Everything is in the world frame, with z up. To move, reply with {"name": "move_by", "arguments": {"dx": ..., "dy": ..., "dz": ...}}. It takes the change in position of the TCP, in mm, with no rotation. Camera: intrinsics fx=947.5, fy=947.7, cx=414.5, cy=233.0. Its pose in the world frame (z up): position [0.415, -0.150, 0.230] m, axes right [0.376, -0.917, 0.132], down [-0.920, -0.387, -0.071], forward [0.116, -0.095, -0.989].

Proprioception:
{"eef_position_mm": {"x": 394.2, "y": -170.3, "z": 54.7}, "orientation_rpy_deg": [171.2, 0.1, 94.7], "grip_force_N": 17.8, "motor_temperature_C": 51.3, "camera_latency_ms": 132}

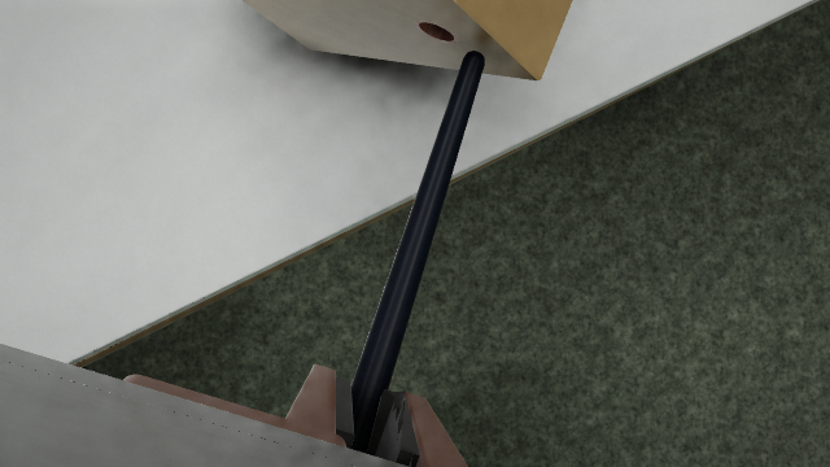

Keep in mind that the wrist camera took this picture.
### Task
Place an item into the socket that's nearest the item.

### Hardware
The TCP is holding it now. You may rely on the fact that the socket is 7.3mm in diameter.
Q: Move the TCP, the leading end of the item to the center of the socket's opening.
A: {"name": "move_by", "arguments": {"dx": 0.8, "dy": 8.6, "dz": -1.3}}
